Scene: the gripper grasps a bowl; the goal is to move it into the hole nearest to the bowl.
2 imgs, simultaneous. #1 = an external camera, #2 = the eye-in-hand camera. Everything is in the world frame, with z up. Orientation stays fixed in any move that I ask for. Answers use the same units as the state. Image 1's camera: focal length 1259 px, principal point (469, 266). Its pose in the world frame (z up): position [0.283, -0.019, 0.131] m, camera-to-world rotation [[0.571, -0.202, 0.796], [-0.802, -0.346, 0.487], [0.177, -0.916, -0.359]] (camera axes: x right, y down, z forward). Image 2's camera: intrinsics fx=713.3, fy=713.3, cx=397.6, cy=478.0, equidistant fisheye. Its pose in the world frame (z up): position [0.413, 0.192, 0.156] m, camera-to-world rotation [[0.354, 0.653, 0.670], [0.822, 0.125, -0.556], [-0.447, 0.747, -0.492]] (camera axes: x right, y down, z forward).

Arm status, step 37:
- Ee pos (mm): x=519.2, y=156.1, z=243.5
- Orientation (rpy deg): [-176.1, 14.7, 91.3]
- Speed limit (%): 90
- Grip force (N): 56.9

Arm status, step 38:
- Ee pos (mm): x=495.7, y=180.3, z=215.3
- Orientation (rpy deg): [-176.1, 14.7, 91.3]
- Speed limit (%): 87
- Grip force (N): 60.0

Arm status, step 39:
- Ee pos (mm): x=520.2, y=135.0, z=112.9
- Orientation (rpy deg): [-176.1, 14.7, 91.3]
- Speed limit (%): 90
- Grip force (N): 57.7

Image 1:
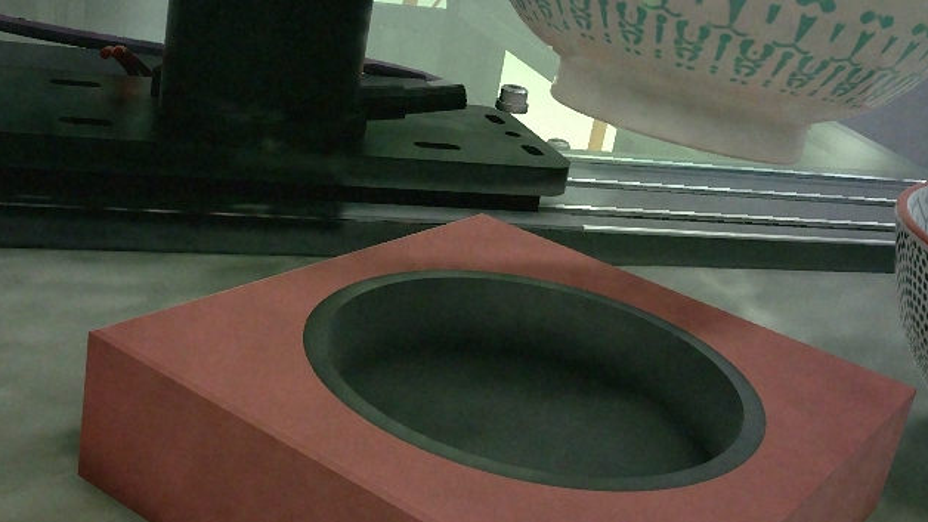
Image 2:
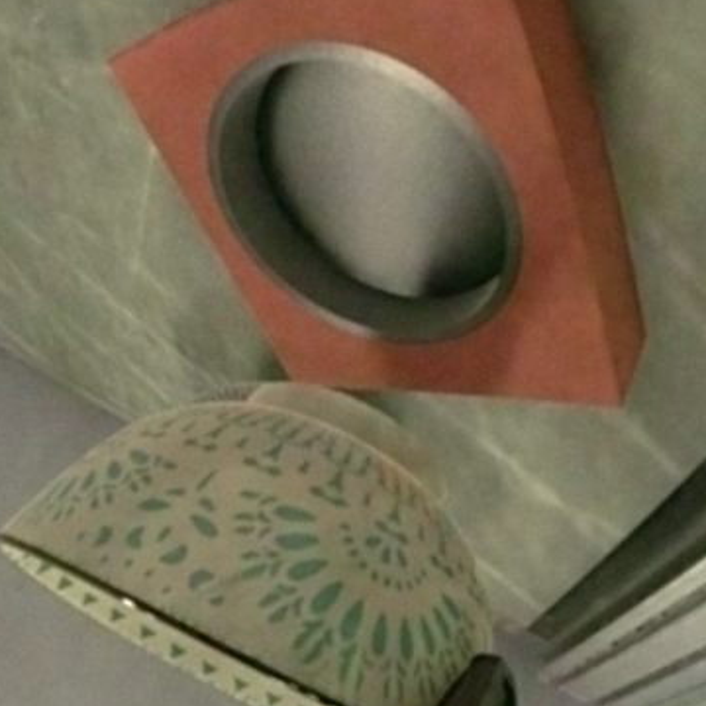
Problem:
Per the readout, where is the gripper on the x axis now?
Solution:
520.2 mm
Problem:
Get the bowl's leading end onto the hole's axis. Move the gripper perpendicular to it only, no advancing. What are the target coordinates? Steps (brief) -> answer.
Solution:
Now at x=520.2, y=135.0, z=112.9
Move by x=-43.0, y=-2.6, z=0.0
x: 520.2 - 43.0 = 477.2
y: 135.0 - 2.6 = 132.4
z: 112.9 + 0.0 = 112.9
Answer: x=477.2, y=132.4, z=112.9
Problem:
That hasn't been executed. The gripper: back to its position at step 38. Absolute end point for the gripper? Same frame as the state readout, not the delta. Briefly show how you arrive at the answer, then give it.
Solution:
Now at x=520.2, y=135.0, z=112.9
Move by x=-24.5, y=45.3, z=102.4
x: 520.2 - 24.5 = 495.7
y: 135.0 + 45.3 = 180.3
z: 112.9 + 102.4 = 215.3
Answer: x=495.7, y=180.3, z=215.3
